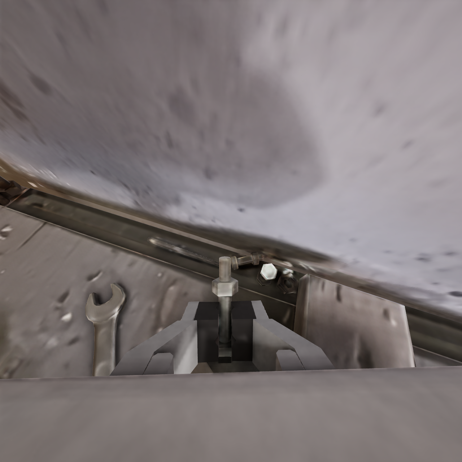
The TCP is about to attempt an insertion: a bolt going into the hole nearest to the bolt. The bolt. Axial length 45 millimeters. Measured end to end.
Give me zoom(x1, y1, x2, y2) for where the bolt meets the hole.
zoom(140, 250, 280, 390)
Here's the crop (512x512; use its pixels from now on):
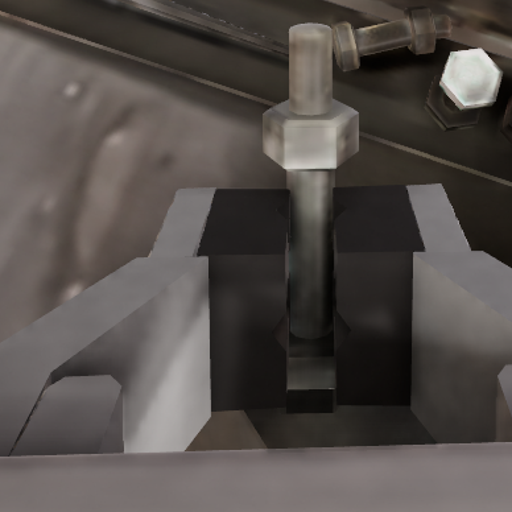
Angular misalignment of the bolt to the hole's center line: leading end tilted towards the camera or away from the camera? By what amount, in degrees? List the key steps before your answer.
If it were straight, the bolt would be seen about 57° from end-on
It's seen about 54° from end-on
Its rear end leans 57 - 54 = 3° towards the camera, so its leading end points away from the camera
=> Away, 3 degrees
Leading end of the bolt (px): (311, 362)
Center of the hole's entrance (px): (308, 381)
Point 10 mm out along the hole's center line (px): (308, 304)
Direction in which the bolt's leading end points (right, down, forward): [0.00, 1.00, 0.03]
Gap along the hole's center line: 2.6 mm
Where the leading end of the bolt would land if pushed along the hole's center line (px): (311, 382)
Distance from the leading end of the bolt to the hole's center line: 0.4 mm
